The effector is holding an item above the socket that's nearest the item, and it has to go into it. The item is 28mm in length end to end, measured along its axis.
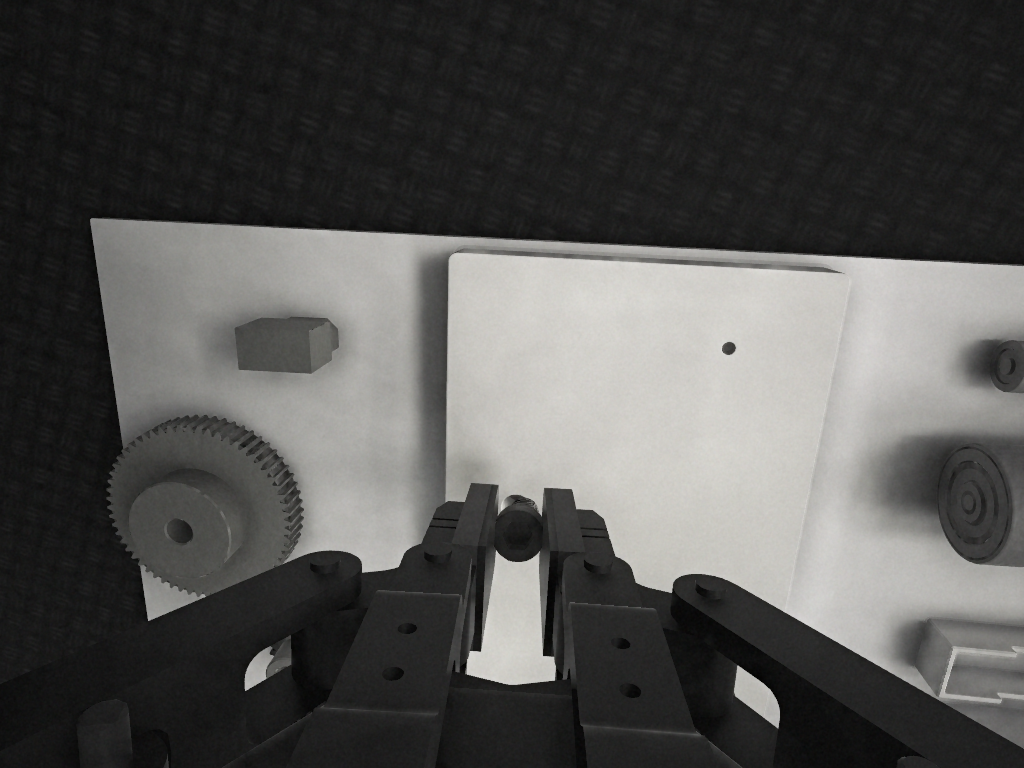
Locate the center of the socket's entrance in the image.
(516, 508)

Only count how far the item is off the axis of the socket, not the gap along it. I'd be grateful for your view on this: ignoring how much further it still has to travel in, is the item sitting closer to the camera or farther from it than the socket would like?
closer

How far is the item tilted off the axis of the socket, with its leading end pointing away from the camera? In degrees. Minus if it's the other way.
16

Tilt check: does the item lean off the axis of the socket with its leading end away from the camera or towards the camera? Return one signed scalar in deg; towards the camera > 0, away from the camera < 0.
-16

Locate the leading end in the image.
(524, 511)

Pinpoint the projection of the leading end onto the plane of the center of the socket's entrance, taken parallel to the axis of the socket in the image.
(527, 491)

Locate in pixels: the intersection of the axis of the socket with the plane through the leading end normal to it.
(512, 529)

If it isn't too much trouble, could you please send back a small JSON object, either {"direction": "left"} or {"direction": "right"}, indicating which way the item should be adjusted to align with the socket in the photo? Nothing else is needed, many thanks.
{"direction": "left"}

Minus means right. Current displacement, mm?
-2 mm

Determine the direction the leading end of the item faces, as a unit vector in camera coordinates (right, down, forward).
[0.07, -0.01, 1.00]

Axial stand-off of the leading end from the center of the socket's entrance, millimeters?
13 mm
